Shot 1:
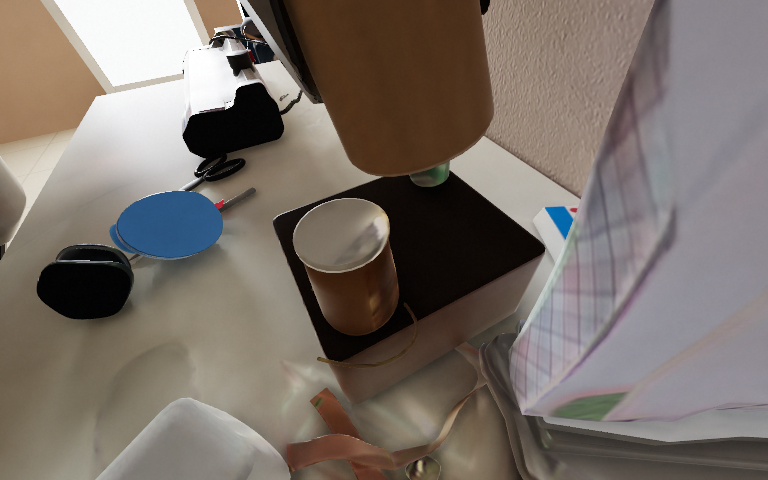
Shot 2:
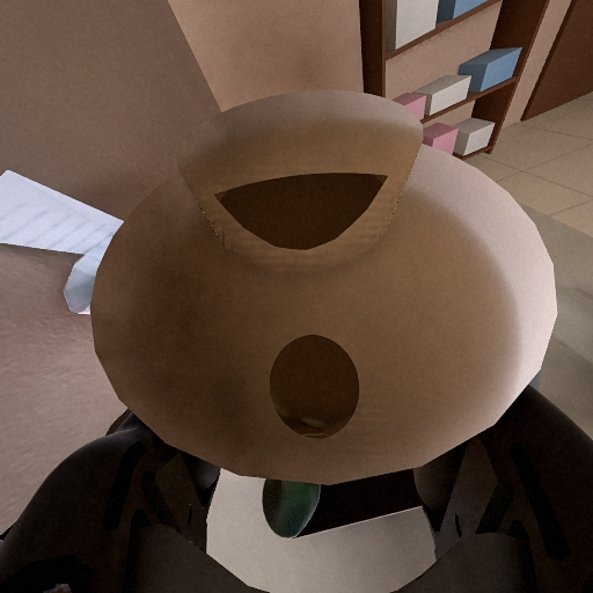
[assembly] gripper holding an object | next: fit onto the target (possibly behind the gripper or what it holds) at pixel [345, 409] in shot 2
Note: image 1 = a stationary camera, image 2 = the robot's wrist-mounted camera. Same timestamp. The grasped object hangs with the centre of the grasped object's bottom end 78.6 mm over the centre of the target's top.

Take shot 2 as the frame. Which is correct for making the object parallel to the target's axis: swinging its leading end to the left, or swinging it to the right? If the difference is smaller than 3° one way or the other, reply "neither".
Right

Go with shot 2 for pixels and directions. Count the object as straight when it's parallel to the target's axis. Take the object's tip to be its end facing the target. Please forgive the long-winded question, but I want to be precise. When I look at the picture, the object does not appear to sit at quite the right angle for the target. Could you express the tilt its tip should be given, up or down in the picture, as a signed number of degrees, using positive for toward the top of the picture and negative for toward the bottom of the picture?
-6°

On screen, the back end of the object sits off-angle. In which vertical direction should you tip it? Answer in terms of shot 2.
Up

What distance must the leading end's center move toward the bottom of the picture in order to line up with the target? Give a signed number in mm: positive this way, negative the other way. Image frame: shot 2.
15.9

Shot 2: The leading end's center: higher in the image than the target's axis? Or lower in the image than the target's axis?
Higher

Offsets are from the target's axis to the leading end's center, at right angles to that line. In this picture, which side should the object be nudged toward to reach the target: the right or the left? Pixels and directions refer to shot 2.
It should be nudged toward the right.

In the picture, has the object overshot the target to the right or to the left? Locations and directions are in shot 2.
It has overshot to the left.
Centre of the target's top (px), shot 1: (397, 231)
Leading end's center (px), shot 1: (417, 134)
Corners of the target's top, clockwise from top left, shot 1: (269, 216), (434, 156), (552, 248), (329, 368)
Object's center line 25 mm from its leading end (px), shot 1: (402, 81)
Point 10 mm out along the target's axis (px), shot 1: (397, 220)
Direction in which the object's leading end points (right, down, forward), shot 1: [0.33, 0.68, 0.66]
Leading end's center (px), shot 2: (312, 365)
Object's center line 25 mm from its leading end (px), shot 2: (311, 356)
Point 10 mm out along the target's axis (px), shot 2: (343, 407)
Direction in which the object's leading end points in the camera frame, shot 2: [0.09, 0.51, 0.86]
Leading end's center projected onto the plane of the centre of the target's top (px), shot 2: (334, 390)
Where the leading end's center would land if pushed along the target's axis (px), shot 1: (415, 244)

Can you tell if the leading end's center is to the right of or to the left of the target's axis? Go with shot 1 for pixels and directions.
Right

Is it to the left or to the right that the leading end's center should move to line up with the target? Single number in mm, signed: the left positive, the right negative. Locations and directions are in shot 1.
12.0
